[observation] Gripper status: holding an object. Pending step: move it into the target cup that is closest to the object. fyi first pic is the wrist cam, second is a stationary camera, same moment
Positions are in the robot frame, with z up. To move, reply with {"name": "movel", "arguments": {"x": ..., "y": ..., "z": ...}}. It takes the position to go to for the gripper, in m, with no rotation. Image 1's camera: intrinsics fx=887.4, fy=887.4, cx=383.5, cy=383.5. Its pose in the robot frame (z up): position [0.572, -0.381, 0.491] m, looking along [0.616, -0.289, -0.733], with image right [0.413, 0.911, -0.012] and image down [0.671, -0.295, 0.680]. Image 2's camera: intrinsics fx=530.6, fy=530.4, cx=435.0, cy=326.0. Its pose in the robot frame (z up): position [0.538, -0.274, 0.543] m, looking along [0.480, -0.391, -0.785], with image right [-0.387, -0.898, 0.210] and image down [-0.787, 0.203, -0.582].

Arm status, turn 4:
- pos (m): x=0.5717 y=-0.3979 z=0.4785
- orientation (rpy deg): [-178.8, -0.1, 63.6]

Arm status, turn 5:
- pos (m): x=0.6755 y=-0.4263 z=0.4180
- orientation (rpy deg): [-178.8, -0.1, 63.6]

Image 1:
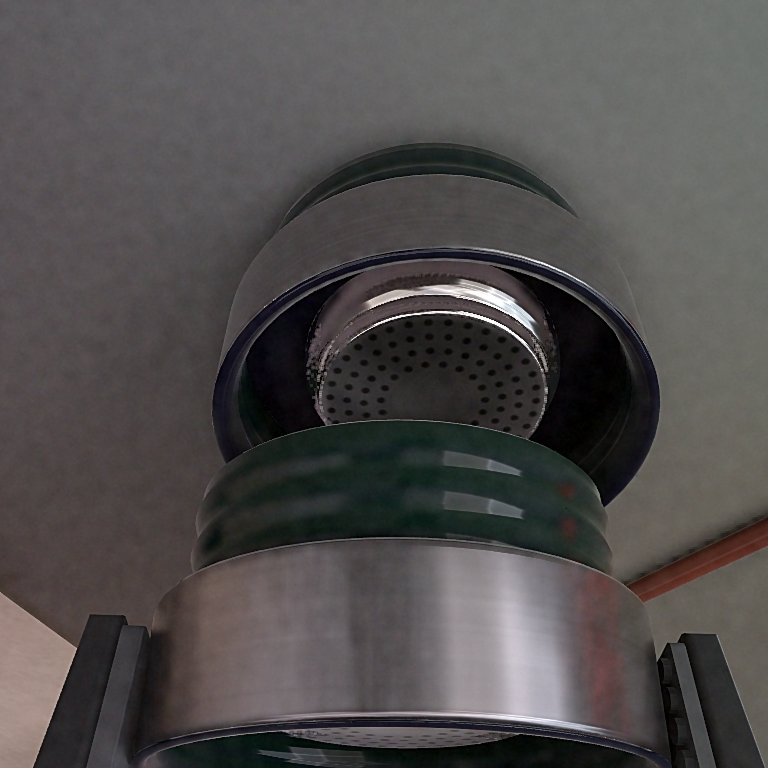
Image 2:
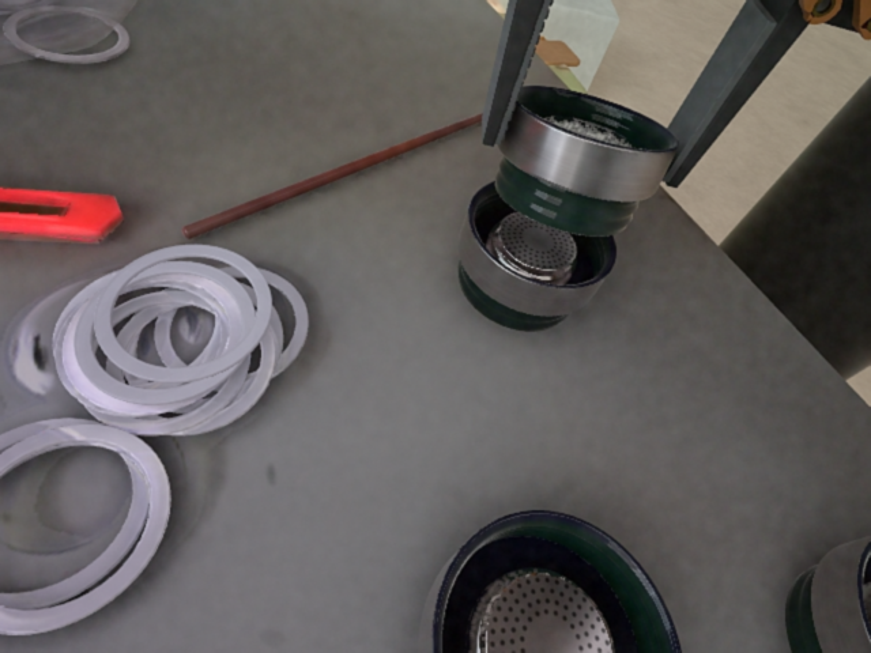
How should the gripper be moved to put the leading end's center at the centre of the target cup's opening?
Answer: {"name": "movel", "arguments": {"x": 0.6702, "y": -0.4184, "z": 0.4085}}

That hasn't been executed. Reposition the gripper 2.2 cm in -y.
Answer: {"name": "movel", "arguments": {"x": 0.6755, "y": -0.4483, "z": 0.4180}}

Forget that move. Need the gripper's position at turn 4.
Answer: x=0.5717 y=-0.3979 z=0.4785
